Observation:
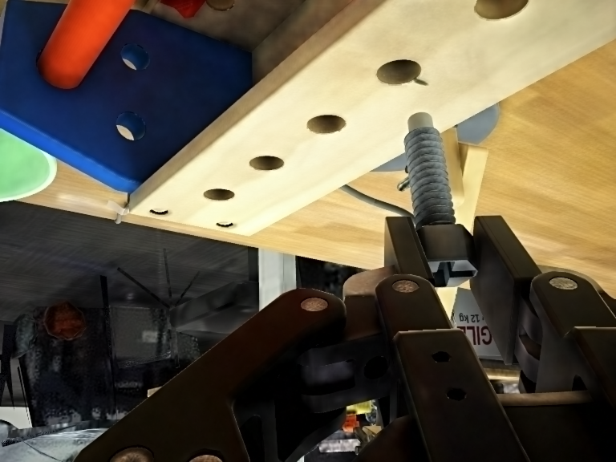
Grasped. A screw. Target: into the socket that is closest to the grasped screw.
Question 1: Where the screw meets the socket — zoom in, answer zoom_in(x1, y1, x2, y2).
zoom_in(290, 0, 610, 320)
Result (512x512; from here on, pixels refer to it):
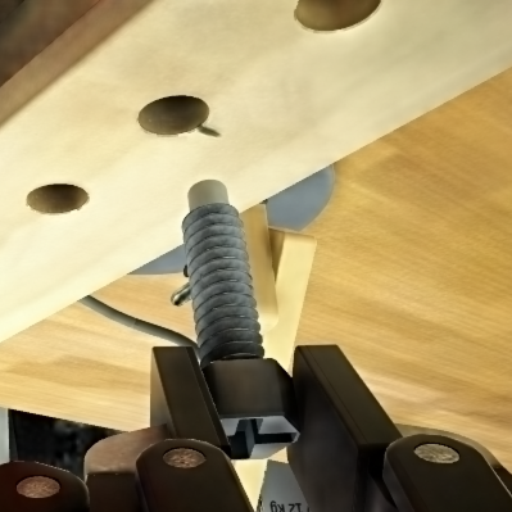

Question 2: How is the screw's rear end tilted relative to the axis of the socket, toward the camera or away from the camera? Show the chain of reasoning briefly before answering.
If it were straight, the screw would be seen about 62° from end-on
It's seen about 52° from end-on
Its rear end leans 62 - 52 = 10° toward the camera, so its leading end points away from the camera
So: toward

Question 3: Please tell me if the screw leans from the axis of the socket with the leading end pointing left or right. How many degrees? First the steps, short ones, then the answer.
Leading end at (206, 190)
50 mm back along its center line: (243, 432)
If it were straight, that would be at (234, 450)
The difference has a component of 10.0 px right
At about 6.12 px/mm, that's 10.0 / 6.12 = 1.6 mm
Its rear end leans asin(1.6 / 50) = 2° that way, so its leading end points left
So: left, 2°

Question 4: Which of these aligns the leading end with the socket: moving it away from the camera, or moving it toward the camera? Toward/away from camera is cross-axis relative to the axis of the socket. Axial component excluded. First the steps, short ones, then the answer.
Leading end at (206, 190), socket at (173, 116)
Gap along the axis ≈ 22.1 mm
Pushed straight in, it lands at (196, 89)
Its miss has a component of 24.0 px toward the camera
Scale that way ≈ 2.84 px/mm
Offset = 24.0 / 2.84 = 8.5 mm
So: away

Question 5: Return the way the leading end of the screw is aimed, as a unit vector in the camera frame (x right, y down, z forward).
[-0.03, -0.87, 0.49]

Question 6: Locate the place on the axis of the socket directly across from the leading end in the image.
(183, 214)
